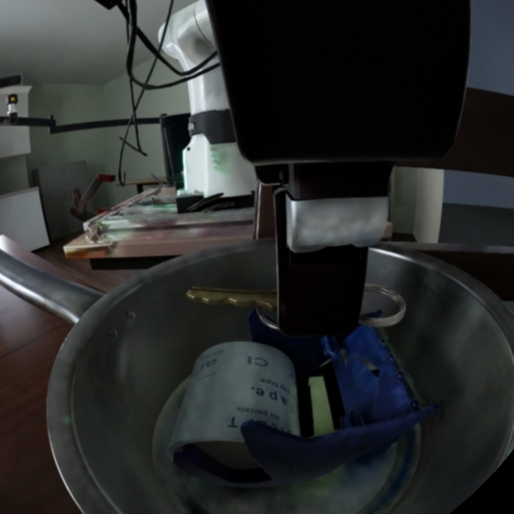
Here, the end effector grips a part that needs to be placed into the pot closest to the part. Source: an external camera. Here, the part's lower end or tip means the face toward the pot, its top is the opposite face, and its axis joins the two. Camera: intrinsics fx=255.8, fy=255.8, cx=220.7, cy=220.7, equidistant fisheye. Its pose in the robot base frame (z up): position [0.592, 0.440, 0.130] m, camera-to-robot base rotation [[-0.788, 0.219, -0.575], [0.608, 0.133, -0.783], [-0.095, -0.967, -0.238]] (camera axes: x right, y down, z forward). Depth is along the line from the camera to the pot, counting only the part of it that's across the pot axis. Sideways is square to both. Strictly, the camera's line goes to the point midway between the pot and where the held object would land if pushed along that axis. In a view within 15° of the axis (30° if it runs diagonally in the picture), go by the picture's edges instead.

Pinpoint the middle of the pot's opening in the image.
(304, 312)
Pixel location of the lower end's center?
(334, 310)
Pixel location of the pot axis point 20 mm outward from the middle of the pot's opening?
(306, 253)
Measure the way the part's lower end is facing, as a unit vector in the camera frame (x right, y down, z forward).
[0.04, 0.97, 0.24]
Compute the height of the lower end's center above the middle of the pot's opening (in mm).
1.2
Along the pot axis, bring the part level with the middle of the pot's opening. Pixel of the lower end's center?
(333, 313)
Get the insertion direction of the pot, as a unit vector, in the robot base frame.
[0.00, 0.00, -1.00]
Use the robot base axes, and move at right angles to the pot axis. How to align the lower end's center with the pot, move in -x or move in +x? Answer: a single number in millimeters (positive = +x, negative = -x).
4.8
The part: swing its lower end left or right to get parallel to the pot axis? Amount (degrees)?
3° right
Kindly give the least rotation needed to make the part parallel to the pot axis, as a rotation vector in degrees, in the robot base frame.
[2, 2, 0]
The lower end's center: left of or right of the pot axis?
right
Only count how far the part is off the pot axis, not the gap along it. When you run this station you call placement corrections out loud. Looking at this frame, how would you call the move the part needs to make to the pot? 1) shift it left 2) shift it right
1
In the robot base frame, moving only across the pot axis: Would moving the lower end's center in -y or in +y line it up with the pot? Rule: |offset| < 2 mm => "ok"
-y
